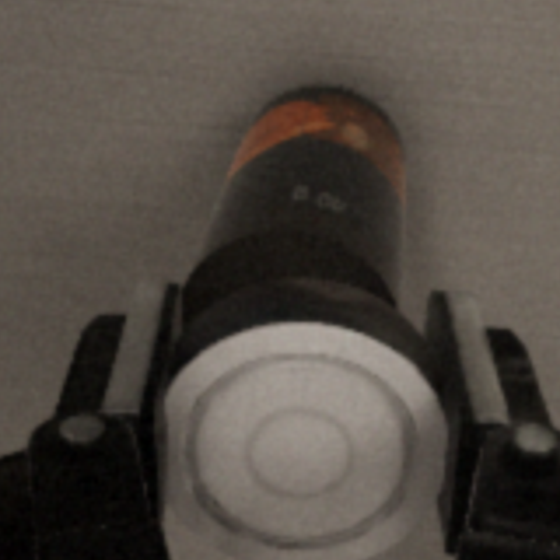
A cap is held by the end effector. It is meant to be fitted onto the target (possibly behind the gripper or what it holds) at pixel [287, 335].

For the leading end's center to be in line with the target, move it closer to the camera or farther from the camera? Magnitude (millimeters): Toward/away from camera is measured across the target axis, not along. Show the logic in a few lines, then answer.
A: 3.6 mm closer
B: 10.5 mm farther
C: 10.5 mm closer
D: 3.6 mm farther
Leading end at (301, 402), target at (287, 335)
Gap along the axis ≈ 36.6 mm
Pushed straight on, it lands at (320, 287)
Its miss has a component of 53.1 px closer to the camera
Scale that way ≈ 5.06 px/mm
Offset = 53.1 / 5.06 = 10.5 mm
Answer: B
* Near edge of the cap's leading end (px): (325, 279)
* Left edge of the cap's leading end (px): (161, 382)
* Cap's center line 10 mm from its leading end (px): (300, 443)
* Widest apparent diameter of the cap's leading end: 280 px
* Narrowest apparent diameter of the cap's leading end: 235 px
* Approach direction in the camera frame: [0.07, -0.40, 0.91]
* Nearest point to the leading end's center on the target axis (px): (262, 456)
